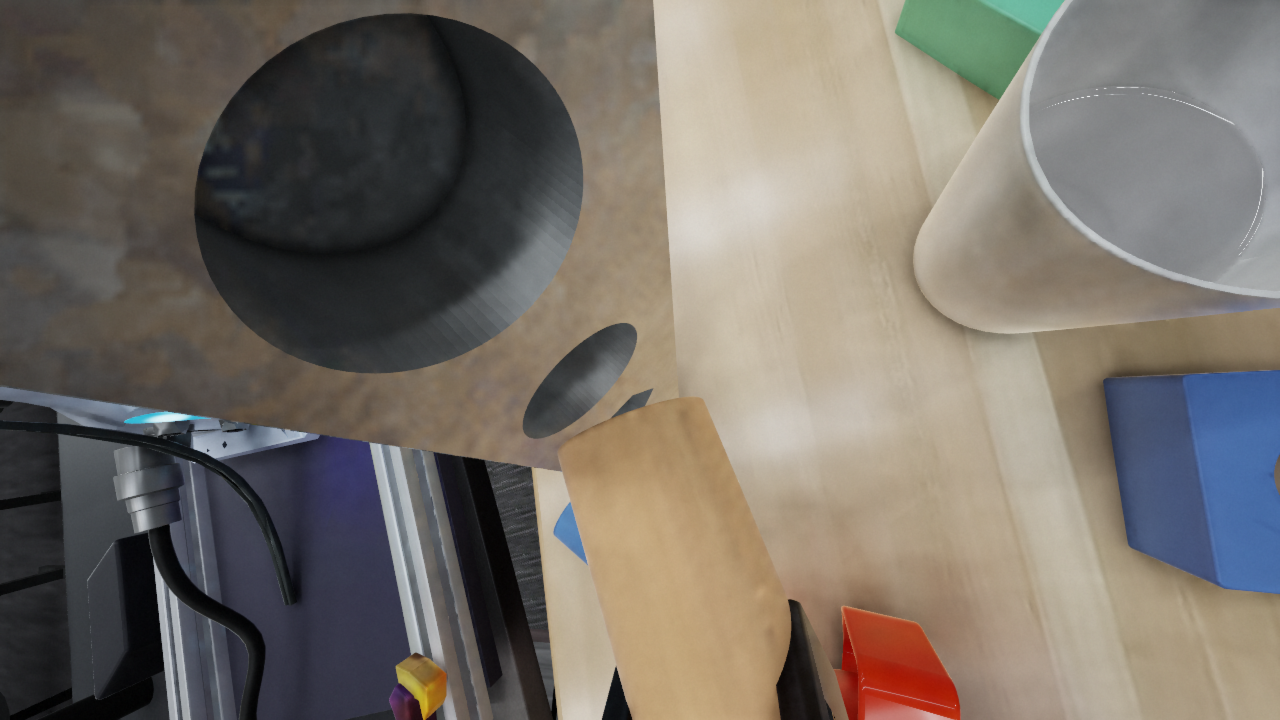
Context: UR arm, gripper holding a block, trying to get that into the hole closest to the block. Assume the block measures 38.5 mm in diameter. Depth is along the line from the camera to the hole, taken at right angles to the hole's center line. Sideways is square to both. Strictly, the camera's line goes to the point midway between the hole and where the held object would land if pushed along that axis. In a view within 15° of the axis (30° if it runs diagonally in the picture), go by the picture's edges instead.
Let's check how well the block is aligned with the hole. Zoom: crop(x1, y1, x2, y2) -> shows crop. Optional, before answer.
crop(510, 80, 1150, 720)
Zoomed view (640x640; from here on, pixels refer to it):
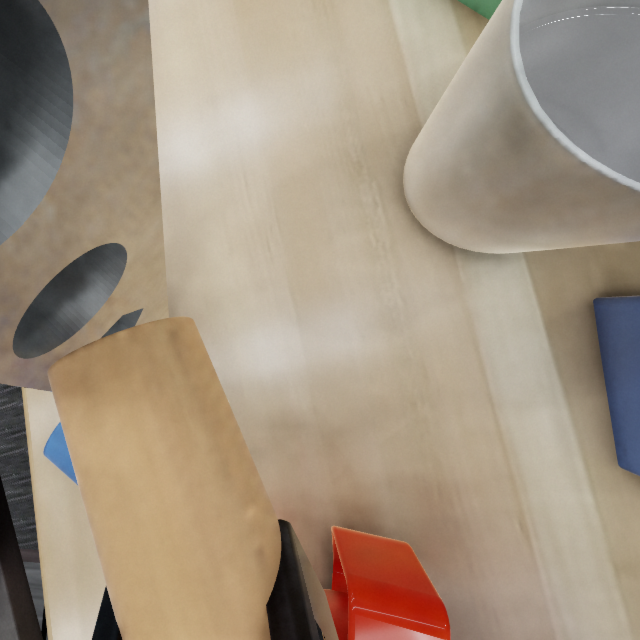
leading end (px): (121, 346)
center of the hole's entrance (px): (75, 302)
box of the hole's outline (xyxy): [12, 242, 126, 358]
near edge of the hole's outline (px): (51, 279)
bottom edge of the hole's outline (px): (19, 359)
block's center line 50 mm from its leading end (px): (201, 574)
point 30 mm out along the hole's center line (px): (160, 384)
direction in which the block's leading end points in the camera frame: [-0.34, -0.89, 0.32]
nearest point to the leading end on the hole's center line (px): (121, 347)
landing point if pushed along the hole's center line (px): (75, 302)

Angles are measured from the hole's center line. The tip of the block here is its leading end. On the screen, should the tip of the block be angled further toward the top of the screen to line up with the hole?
No

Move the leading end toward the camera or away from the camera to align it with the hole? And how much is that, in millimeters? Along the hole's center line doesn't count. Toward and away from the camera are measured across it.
0 mm
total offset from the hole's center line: 0 mm
